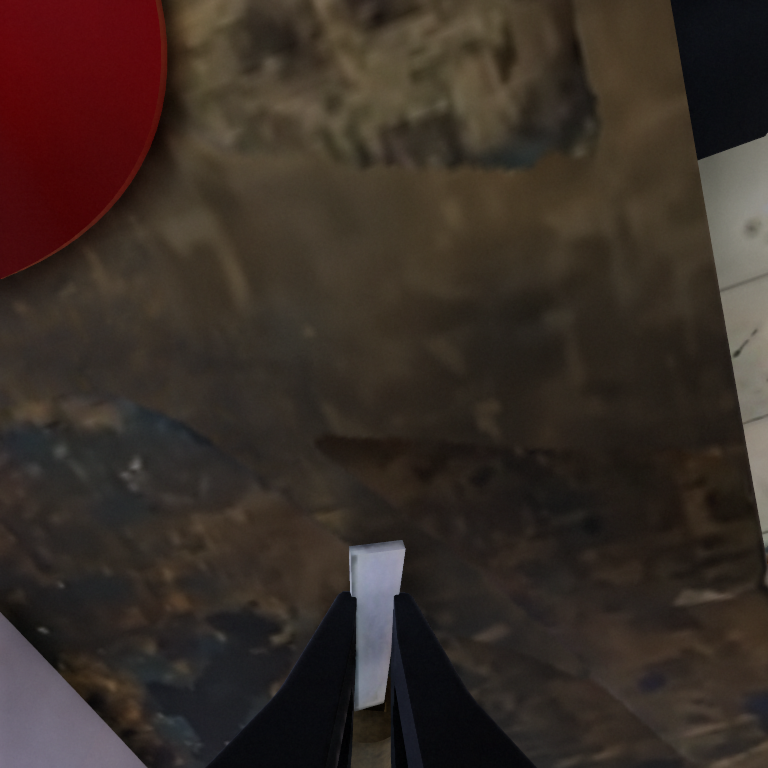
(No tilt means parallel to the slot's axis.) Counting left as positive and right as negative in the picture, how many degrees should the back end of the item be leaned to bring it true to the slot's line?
-3°
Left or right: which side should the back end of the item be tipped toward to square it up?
Right
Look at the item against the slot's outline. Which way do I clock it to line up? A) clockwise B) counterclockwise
A
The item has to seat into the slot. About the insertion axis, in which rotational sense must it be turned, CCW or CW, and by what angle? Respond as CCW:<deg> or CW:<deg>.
CW:12
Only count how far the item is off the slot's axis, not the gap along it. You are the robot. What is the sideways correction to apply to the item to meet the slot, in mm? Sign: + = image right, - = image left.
-0.7 mm
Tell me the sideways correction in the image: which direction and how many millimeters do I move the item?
Left, 0.7 mm
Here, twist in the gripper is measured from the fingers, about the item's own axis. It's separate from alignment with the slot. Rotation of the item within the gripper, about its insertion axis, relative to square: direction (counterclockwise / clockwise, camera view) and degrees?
counterclockwise, 11°
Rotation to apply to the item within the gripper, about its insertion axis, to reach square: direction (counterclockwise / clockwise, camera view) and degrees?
clockwise, 11°
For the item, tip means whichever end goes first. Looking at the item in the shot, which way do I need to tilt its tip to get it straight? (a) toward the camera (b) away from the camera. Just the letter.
a
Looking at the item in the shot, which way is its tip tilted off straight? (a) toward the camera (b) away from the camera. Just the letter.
b
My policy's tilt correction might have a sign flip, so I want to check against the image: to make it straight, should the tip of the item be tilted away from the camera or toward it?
The tip should be tilted toward the camera.
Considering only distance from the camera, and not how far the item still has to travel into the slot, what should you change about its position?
Move it farther from the camera
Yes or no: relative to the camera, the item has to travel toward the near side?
No
